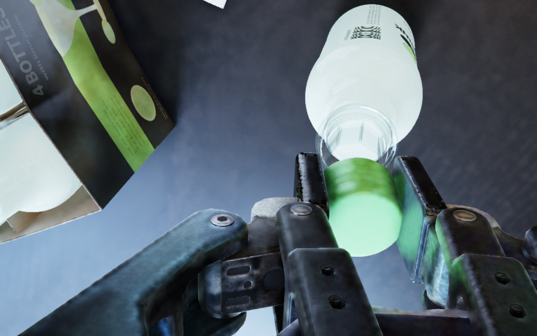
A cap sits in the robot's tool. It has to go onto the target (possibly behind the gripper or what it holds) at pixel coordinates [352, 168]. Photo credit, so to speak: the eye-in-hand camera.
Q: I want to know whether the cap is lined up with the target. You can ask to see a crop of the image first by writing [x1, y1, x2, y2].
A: [280, 110, 430, 260]
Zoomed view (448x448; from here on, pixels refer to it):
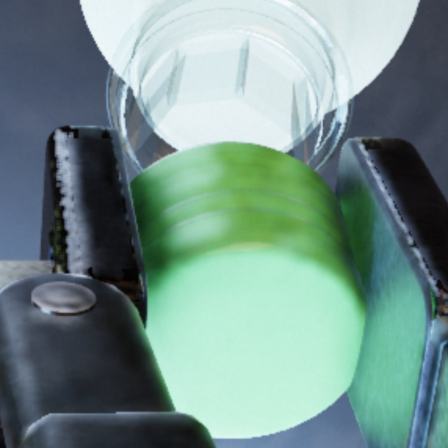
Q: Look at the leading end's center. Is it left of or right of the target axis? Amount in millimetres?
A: Right, 1.3 mm
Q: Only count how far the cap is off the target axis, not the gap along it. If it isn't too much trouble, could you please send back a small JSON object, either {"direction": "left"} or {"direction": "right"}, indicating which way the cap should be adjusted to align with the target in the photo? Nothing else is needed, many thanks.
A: {"direction": "left"}
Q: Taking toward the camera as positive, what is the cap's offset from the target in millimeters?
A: -6.0 mm
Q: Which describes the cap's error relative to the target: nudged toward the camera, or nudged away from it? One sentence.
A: It's nudged away from the camera.
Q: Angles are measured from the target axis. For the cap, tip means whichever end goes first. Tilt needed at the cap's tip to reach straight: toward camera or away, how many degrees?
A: Away, 7°
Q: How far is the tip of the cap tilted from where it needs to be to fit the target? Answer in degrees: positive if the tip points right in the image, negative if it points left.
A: -10°
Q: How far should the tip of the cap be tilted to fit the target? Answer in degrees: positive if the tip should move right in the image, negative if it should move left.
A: +10°
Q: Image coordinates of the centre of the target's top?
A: (217, 173)
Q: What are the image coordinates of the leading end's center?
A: (221, 239)
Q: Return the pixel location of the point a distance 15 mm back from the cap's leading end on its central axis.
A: (237, 330)
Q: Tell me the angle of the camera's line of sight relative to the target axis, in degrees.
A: 26°
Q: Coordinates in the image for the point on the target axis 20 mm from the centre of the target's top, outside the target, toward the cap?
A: (204, 264)
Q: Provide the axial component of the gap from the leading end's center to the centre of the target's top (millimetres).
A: 3.2 mm
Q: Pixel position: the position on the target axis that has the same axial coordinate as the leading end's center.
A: (215, 186)
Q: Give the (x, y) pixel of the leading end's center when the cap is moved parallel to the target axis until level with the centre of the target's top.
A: (222, 225)
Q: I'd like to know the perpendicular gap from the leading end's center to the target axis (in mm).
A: 6.2 mm
